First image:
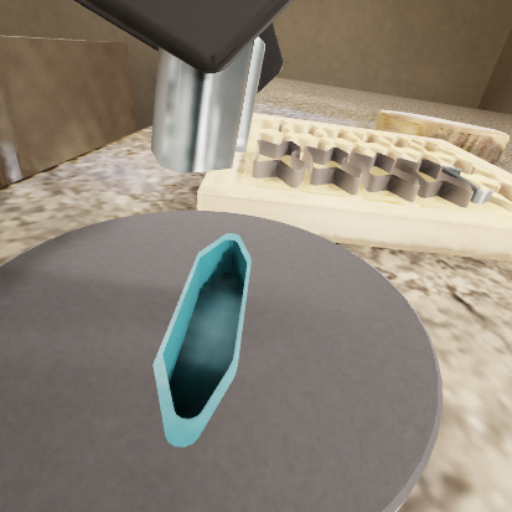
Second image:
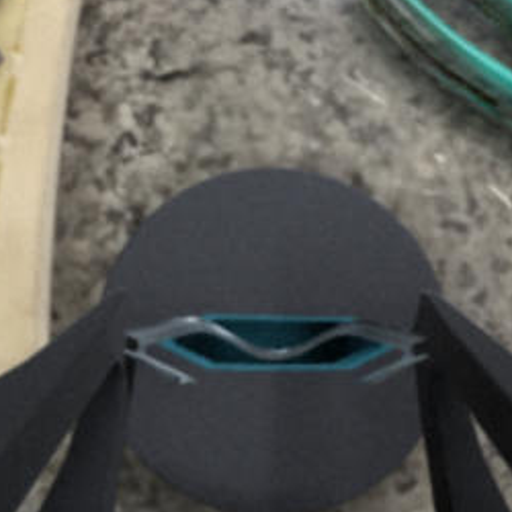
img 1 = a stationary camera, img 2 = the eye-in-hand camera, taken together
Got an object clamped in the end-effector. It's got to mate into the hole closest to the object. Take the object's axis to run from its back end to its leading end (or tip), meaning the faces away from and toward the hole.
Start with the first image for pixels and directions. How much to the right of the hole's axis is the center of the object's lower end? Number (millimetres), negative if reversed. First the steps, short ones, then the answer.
Leading end at (210, 150), hole at (213, 300)
Gap along the axis ≈ 32.9 mm
Pushed straight in, it lands at (206, 279)
Its miss has a component of 7.7 px left
Scale that way ≈ 4.05 px/mm
Offset = 7.7 / 4.05 = 1.9 mm
Final answer: -1.9
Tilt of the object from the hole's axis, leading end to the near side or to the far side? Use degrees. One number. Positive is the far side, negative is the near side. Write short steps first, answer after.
If it were straight, the object would be seen about 76° from end-on
It's seen about 84° from end-on
Its back end leans 84 - 76 = 8° to the far side, so its leading end points to the near side
Final answer: -8
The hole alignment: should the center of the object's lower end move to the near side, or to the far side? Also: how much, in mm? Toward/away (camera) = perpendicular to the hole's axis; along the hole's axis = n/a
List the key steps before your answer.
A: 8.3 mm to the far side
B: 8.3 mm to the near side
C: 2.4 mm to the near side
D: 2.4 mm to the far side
Leading end at (210, 150), hole at (213, 300)
Gap along the axis ≈ 32.9 mm
Pushed straight in, it lands at (206, 279)
Its miss has a component of 20.0 px to the far side
Scale that way ≈ 2.42 px/mm
Offset = 20.0 / 2.42 = 8.3 mm
Final answer: B
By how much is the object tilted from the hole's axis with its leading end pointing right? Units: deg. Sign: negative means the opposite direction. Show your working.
Leading end at (210, 150)
10 mm back along its center line: (217, 98)
If it were straight, that would be at (211, 97)
The difference has a component of 6.0 px right
At about 5.28 px/mm, that's 6.0 / 5.28 = 1.1 mm
Its back end leans asin(1.1 / 10) = 6° that way, so its leading end points left
Final answer: -6
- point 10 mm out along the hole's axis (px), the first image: (214, 265)
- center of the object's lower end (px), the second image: (274, 358)
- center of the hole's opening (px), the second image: (282, 343)
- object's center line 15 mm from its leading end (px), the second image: (275, 354)
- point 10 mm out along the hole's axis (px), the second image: (289, 343)
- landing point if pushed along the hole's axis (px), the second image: (254, 353)
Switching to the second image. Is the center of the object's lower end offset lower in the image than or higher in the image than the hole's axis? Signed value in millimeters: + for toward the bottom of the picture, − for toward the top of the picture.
3.0
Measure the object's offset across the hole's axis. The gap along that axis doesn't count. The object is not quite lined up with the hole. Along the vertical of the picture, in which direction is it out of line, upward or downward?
Downward
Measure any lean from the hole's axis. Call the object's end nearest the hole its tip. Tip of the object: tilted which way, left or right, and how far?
9° to the right
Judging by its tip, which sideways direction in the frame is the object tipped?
Right
